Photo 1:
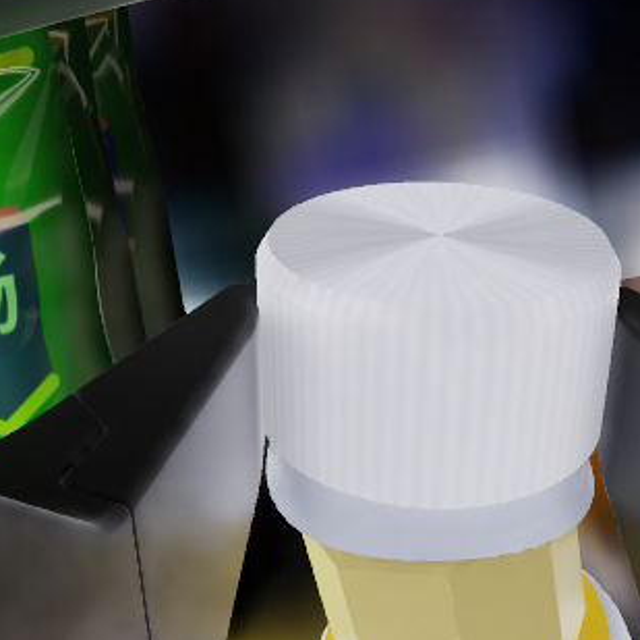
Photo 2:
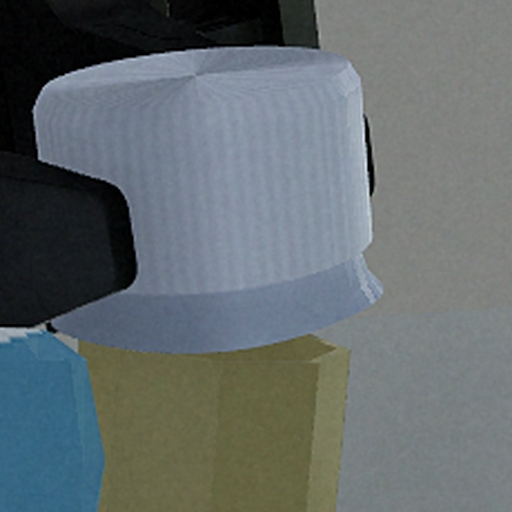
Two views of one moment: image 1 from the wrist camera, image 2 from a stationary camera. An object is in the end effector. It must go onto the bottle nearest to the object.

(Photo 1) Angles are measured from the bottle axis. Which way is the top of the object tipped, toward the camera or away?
toward

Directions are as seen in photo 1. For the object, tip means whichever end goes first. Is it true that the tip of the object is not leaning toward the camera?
Yes

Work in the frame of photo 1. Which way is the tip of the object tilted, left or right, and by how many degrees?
Left, 12 degrees

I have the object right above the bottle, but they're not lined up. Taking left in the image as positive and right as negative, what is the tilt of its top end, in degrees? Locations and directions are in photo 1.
-12°
